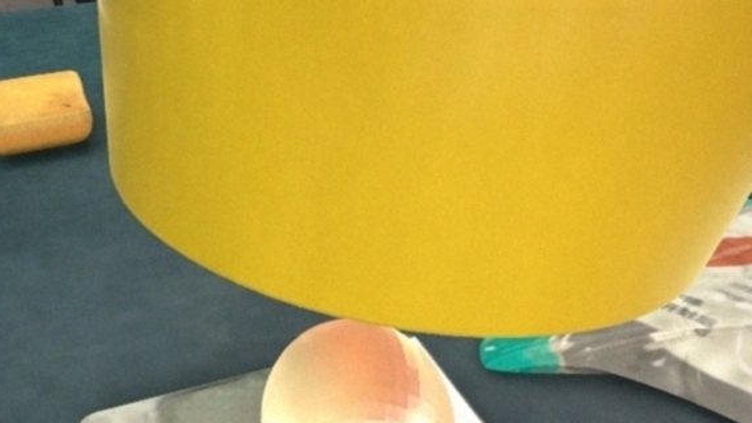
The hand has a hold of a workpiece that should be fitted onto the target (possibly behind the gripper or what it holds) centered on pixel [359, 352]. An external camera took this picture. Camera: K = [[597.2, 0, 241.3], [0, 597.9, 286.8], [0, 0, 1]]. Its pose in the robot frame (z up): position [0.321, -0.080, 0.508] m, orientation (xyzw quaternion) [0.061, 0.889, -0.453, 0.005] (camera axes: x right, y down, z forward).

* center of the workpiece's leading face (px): (388, 161)
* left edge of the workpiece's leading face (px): (130, 123)
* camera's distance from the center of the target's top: 14.7 cm
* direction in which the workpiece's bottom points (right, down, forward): [-0.06, 0.81, 0.58]
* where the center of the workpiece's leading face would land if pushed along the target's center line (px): (371, 360)

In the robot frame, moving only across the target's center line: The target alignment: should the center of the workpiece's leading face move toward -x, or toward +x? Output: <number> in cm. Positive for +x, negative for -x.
0.2

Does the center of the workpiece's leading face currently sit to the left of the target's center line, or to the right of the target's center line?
right

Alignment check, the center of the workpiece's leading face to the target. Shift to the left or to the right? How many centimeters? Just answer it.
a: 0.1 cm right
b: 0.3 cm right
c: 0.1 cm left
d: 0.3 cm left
d

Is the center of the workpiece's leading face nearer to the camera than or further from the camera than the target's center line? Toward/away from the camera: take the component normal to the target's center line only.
nearer

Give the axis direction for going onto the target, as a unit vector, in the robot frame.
[0.00, 0.00, -1.00]

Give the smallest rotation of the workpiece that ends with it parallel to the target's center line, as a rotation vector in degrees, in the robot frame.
[0, 7, 0]

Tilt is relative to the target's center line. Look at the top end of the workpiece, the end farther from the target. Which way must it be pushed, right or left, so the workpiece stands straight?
Left

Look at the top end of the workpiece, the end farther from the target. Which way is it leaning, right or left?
Right

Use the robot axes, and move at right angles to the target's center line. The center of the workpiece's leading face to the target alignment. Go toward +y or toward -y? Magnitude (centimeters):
-y, 0.3 cm

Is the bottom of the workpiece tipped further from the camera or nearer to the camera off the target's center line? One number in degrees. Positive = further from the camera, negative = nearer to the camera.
-2
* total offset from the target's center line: 0.4 cm
